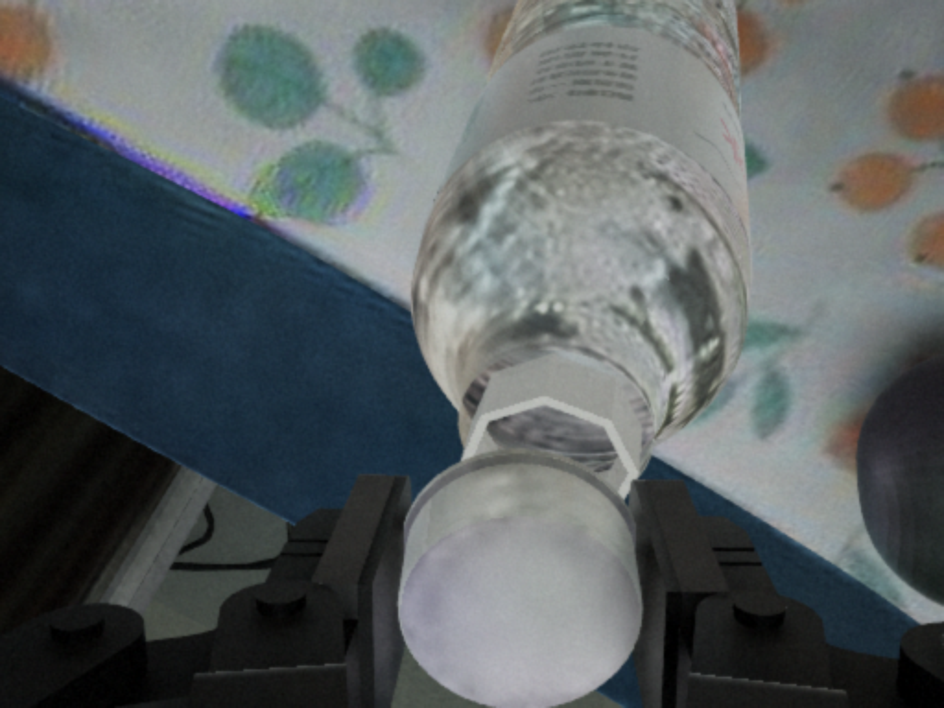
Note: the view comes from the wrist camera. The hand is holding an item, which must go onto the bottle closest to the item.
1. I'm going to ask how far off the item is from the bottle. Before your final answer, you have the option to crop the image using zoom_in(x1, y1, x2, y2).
zoom_in(310, 260, 750, 700)
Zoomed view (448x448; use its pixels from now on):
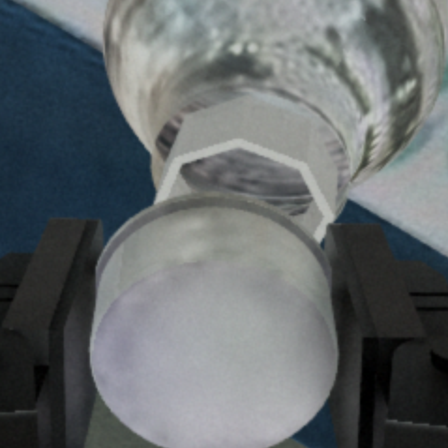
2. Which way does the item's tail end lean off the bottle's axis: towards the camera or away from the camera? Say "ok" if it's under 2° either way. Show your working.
If it were straight, the item would be seen about 44° from end-on
It's seen about 35° from end-on
Its tail end leans 44 - 35 = 9° towards the camera, so its leading end points away from the camera
Final answer: towards
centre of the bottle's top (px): (242, 212)
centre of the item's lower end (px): (213, 296)
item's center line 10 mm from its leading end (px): (212, 343)
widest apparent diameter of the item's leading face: 243 px
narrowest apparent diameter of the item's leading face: 201 px
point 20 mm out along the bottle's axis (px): (224, 311)
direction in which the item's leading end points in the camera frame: [0.04, -0.42, 0.90]
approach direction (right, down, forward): [0.17, -0.55, 0.82]
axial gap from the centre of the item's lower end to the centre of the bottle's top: 17.4 mm
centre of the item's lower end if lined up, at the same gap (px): (227, 297)
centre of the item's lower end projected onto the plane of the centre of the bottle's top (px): (229, 211)
